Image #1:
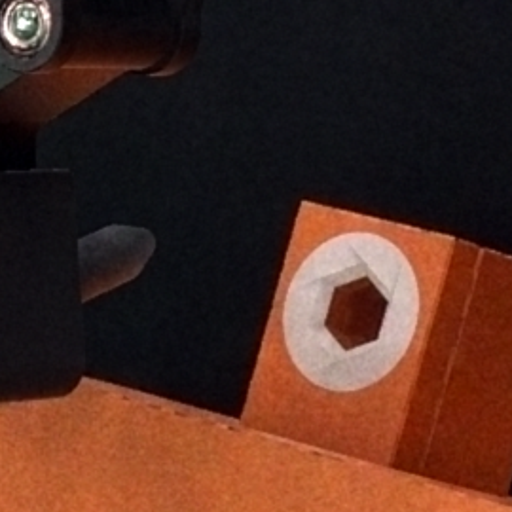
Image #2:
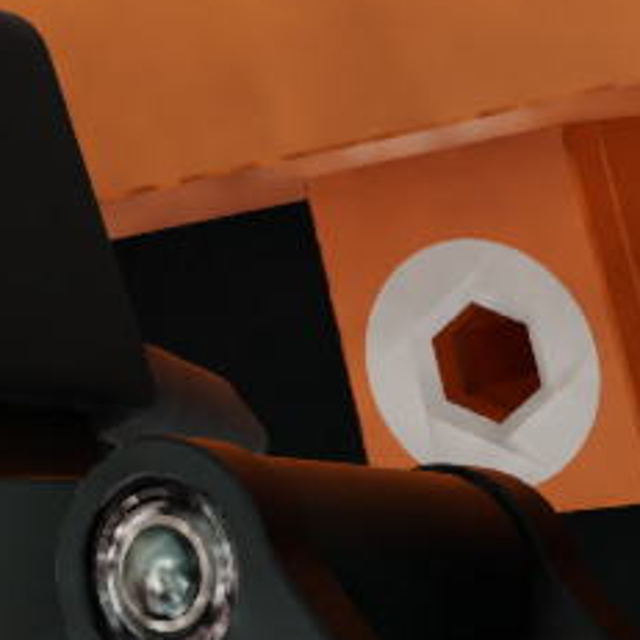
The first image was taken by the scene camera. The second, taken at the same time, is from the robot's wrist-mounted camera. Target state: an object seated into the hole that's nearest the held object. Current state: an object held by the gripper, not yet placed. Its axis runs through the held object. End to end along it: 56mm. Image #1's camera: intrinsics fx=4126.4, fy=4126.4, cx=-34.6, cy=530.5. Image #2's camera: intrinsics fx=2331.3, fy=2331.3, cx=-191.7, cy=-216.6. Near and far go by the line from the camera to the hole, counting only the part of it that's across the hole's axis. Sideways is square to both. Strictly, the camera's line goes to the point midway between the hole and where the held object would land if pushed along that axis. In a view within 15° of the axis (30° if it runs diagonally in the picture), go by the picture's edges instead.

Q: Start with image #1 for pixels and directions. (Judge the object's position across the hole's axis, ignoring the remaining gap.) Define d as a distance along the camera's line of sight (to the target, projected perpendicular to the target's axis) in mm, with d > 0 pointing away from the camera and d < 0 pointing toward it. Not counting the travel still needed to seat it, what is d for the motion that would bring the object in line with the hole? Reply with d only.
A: -2

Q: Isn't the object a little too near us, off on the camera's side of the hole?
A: No

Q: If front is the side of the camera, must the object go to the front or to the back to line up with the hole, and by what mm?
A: To the front, 2 mm.

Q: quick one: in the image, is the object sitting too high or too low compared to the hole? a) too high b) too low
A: a

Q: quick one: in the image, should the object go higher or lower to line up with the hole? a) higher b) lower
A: b

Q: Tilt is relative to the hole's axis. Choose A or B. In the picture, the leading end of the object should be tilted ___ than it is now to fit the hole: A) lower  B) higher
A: A

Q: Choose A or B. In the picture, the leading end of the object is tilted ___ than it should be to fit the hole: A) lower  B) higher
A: B

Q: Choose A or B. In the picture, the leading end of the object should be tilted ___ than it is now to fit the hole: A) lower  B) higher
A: A
